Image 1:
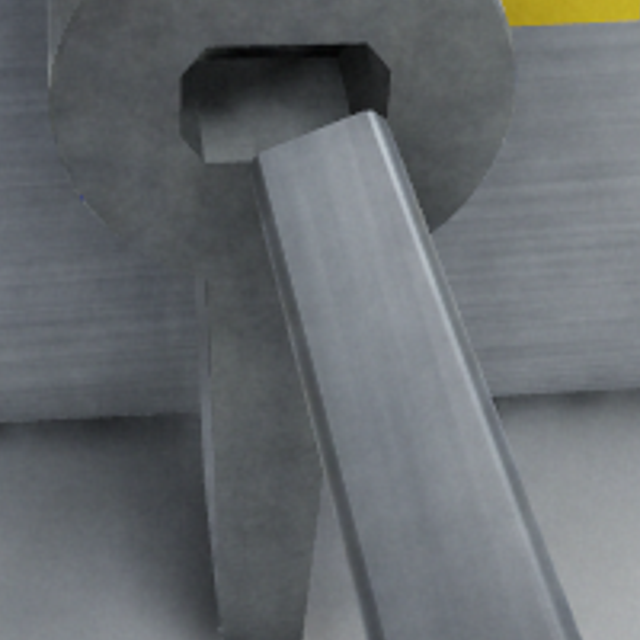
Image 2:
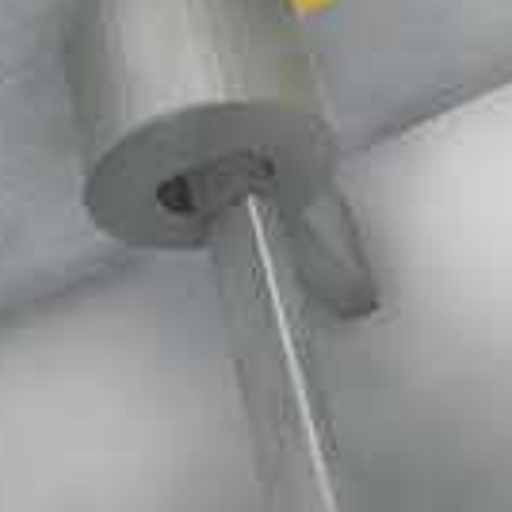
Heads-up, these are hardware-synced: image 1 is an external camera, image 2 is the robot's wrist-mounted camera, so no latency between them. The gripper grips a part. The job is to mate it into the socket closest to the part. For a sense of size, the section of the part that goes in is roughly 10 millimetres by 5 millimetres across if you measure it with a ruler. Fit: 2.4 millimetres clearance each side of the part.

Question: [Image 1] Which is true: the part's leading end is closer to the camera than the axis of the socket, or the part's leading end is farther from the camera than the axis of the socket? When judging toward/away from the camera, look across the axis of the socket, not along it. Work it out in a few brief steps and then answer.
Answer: Image 1: leading end at (320, 152), socket at (284, 103)
Image 2: leading end at (238, 214), socket at (214, 183)
Let g be the gap along the axis, d the offset away from image 1's camera, and s the offset to the right in image 1
s ≈ 1.8 mm
In image 1 it looks 3.8 mm out along the axis: 0.56 g + 0.83 d - 0.01 s = 3.8
In image 2 it looks 4.5 mm out along the axis: 0.84 g + 0.46 d - 0.28 s = 4.5
Solving: g = 5.5 mm, d = 0.9 mm
Answer: Farther
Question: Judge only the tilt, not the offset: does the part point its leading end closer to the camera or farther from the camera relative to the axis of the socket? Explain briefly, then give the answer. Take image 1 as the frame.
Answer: If it were straight, the part would be seen about 36° from end-on
It's seen about 31° from end-on
Its tail end leans 36 - 31 = 5° closer to the camera, so its leading end points farther from the camera
Answer: Farther
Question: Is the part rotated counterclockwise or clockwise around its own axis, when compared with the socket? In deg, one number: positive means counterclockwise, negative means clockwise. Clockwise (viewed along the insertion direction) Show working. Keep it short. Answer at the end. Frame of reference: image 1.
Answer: Across its leading end, its midline runs from (253, 179) to (388, 125)
Matched to the socket, that would run from (248, 156) to (392, 149)
So it's rolled about 22° counterclockwise
Answer: 22
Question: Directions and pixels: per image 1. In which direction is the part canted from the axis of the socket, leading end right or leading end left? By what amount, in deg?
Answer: Left, 3°
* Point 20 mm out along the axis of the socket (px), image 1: (317, 280)
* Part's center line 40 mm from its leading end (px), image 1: (438, 529)
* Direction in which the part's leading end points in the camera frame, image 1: [-0.09, -0.42, 0.90]
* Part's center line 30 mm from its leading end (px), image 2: (292, 433)
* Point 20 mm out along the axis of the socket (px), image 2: (247, 323)
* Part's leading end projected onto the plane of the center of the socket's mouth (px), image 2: (229, 178)
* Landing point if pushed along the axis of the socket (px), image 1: (311, 108)
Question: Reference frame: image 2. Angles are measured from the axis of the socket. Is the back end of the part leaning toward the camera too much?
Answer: Yes
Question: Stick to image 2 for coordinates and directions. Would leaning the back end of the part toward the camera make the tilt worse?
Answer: Yes
